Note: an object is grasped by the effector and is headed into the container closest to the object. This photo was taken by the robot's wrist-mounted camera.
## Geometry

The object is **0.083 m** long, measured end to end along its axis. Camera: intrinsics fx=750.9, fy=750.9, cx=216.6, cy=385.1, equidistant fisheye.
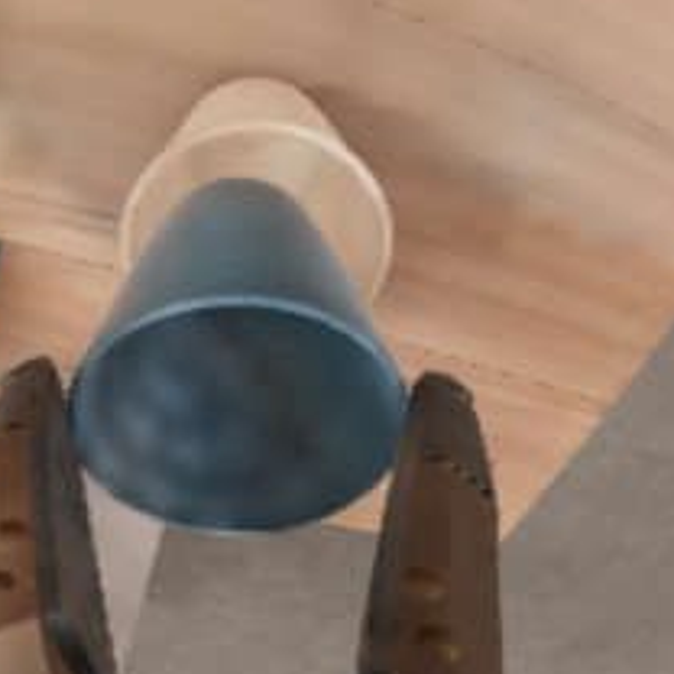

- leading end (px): (238, 241)
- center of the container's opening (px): (256, 251)
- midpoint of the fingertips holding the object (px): (239, 388)
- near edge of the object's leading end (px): (238, 174)
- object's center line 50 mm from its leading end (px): (238, 344)
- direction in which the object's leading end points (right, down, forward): [0.03, -0.69, 0.72]
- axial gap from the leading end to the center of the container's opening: 3.0 mm
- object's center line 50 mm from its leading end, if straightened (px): (236, 337)
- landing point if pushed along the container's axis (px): (238, 237)
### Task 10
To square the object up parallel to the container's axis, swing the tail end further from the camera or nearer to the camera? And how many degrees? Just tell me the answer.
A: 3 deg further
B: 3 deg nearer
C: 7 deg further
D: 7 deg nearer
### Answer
B
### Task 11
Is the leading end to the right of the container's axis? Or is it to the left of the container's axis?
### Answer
left
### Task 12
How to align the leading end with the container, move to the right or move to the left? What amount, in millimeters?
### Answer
right, 5.5 mm
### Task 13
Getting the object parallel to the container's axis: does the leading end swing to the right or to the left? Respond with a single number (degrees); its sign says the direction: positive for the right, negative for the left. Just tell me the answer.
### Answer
0
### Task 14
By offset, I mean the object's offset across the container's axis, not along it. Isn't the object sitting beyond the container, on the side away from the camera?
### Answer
No
